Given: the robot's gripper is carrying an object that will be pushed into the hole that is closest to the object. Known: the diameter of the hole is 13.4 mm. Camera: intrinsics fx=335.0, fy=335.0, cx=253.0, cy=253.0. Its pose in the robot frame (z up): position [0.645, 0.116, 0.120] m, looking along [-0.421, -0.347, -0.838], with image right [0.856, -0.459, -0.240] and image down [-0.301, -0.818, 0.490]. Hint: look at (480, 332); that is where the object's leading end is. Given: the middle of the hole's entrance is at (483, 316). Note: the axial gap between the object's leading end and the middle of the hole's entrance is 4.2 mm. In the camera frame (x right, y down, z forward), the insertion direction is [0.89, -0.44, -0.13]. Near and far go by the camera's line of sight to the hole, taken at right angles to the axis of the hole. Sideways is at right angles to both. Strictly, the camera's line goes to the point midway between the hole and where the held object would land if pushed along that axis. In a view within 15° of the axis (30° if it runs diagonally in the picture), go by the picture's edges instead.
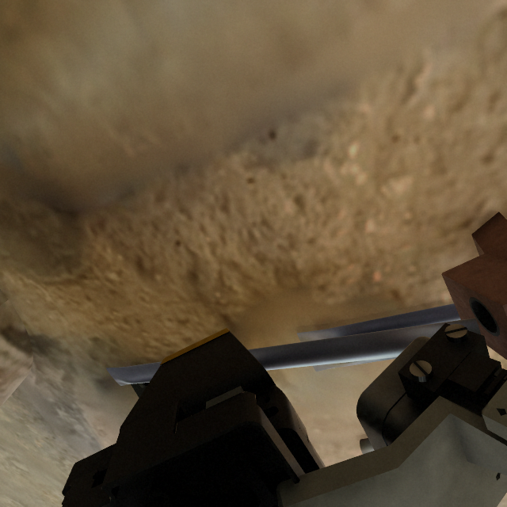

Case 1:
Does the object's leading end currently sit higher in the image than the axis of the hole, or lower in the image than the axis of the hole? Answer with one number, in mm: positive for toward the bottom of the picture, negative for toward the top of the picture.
5
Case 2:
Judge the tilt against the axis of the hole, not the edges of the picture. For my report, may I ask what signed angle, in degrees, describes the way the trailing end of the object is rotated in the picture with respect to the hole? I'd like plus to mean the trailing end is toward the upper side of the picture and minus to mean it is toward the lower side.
+17°
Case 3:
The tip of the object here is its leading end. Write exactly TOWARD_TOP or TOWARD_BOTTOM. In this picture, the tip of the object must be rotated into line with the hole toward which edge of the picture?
TOWARD_TOP
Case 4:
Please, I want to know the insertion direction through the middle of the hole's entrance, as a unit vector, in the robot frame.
[0.95, 0.00, -0.33]
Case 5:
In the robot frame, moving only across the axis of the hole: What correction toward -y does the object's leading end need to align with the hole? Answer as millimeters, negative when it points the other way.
-4
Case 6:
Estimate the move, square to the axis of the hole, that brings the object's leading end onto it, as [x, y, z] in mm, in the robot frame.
[-0.9, 4.1, -2.5]
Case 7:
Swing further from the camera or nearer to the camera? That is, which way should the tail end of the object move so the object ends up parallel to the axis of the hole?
nearer
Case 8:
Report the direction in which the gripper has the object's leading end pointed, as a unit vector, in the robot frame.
[1.00, -0.02, 0.07]
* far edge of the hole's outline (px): (478, 319)
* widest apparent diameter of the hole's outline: 40 px
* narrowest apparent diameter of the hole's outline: 13 px
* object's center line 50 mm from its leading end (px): (351, 348)
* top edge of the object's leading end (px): (475, 317)
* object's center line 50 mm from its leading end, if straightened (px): (358, 384)
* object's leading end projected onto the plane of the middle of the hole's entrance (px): (490, 328)
